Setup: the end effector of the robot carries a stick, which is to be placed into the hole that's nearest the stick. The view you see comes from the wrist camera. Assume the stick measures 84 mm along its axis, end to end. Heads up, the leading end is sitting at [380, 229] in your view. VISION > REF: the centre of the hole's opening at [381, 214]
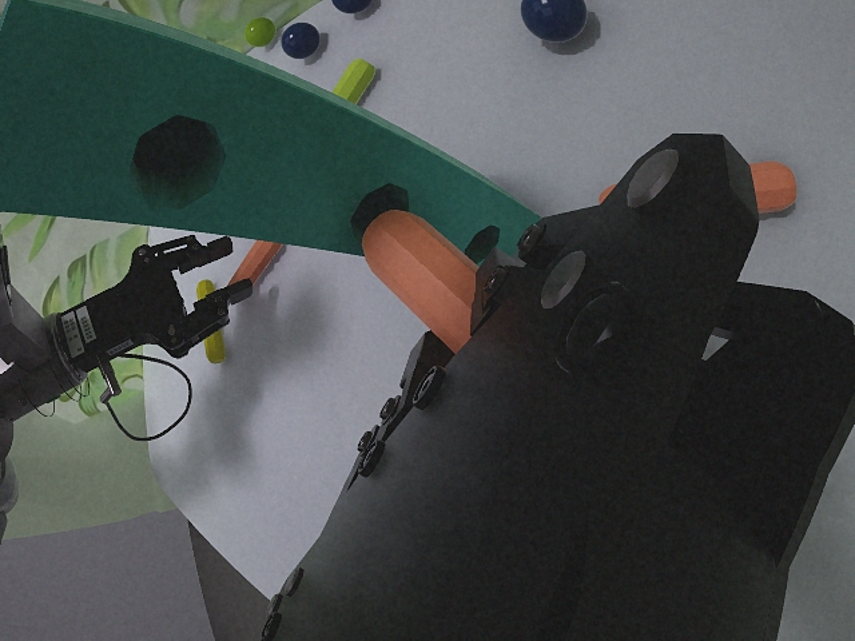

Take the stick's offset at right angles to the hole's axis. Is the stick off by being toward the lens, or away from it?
Toward the lens, 3.7 mm.
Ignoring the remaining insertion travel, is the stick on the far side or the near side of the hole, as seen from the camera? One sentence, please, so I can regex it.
It is on the near side.
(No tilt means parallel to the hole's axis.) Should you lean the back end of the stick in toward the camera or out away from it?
toward
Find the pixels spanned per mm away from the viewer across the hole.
2.2
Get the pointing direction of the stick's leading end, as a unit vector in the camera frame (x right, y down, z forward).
[-0.69, -0.67, 0.26]
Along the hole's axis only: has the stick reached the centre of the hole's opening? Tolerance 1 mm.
no
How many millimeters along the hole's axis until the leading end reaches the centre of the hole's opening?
6.9 mm
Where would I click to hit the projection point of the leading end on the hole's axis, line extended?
[394, 227]
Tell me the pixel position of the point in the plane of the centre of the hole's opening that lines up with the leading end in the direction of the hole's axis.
[367, 216]
